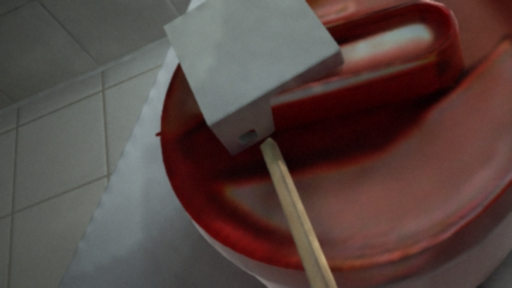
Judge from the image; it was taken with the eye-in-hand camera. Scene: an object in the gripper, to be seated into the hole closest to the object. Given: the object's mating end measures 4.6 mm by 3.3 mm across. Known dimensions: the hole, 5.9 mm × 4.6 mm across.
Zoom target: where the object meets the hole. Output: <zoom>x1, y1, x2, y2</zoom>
<zoom>210, 100, 340, 230</zoom>
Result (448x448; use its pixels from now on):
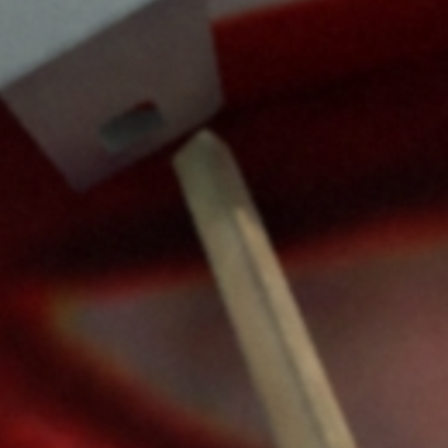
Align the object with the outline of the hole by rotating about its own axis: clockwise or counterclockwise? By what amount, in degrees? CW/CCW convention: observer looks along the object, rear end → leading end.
Clockwise, 18 degrees
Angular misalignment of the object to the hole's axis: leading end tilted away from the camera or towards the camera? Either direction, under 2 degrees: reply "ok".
Away
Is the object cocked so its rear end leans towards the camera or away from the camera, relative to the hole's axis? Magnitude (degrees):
Towards, 23 degrees
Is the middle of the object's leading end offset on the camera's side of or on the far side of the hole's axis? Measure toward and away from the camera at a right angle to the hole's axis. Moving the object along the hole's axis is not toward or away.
Far side
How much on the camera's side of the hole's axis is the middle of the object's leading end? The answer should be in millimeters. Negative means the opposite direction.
-4.0
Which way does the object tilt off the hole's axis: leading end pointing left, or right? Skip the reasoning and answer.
Right
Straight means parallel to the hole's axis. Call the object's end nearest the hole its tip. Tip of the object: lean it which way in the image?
Left
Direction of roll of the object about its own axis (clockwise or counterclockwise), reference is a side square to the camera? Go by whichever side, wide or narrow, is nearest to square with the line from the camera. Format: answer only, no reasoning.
Counterclockwise
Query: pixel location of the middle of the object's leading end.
(199, 154)
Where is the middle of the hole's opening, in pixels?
(130, 126)
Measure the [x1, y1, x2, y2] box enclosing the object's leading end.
[169, 127, 229, 180]
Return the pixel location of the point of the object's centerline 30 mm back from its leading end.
(277, 350)
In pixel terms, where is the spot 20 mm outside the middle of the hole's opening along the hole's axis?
(218, 300)
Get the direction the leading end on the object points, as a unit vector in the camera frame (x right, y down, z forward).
[-0.18, -0.49, 0.85]
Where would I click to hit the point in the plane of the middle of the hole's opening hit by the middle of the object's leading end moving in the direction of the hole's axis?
(186, 128)
